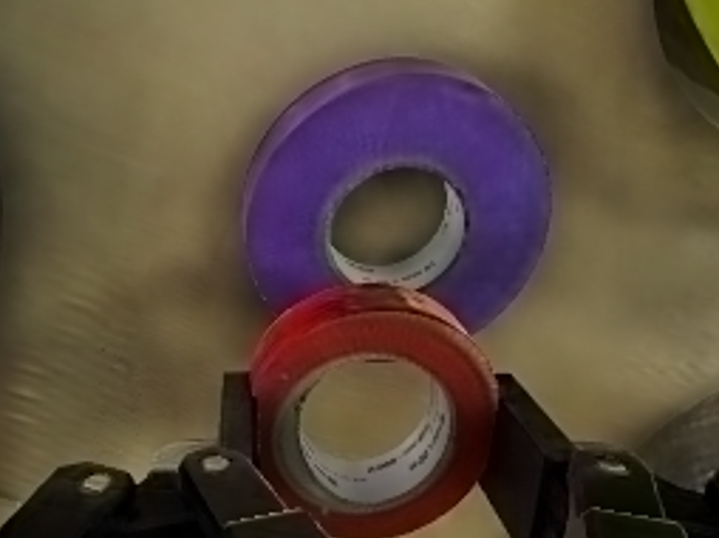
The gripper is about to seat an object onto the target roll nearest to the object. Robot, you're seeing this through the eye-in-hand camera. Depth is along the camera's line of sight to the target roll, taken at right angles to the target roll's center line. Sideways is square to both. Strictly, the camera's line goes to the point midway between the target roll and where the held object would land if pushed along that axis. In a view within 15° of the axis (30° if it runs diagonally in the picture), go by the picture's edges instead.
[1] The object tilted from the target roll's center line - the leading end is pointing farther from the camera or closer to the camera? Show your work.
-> Leading end at (359, 397)
10 mm back along its center line: (367, 418)
If it were straight, that would be at (366, 423)
The difference has a component of 4.8 px closer to the camera
At about 3.91 px/mm, that's 4.8 / 3.91 = 1.2 mm
Its tail end leans asin(1.2 / 10) = 7° that way, so its leading end points farther from the camera
Answer: Farther
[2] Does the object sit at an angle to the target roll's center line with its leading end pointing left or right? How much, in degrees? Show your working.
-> Leading end at (359, 397)
10 mm back along its center line: (367, 418)
If it were straight, that would be at (366, 423)
The difference has a component of 2.8 px right
At about 4.91 px/mm, that's 2.8 / 4.91 = 0.6 mm
Its tail end leans asin(0.6 / 10) = 3° that way, so its leading end points left
Answer: 3 degrees left
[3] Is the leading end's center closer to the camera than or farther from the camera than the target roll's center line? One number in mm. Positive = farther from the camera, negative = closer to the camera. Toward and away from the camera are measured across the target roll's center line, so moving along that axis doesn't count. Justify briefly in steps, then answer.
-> Leading end at (359, 397), target roll at (398, 234)
Gap along the axis ≈ 38.7 mm
Pushed straight on, it lands at (340, 313)
Its miss has a component of 55.6 px farther from the camera
Scale that way ≈ 3.57 px/mm
Offset = 55.6 / 3.57 = 15.6 mm
Answer: 15.6
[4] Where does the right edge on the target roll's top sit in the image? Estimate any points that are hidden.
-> (554, 179)
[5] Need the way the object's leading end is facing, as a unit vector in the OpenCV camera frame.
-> [0.02, -0.43, 0.90]
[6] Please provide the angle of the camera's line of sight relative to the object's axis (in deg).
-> 28
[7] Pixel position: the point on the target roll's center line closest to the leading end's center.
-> (430, 308)
